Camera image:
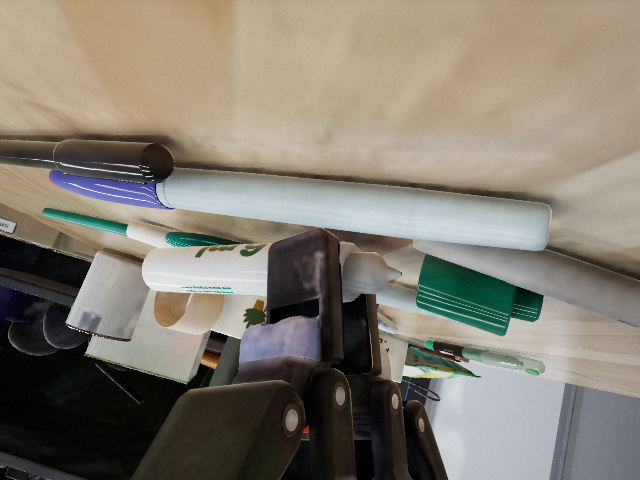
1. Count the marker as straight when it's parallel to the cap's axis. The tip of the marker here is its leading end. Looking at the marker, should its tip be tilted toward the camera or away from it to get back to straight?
away
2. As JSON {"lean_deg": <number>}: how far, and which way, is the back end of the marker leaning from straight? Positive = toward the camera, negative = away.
{"lean_deg": -14}
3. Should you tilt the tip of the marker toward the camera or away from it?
away
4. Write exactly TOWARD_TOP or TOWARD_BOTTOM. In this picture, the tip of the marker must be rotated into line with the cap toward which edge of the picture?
TOWARD_BOTTOM
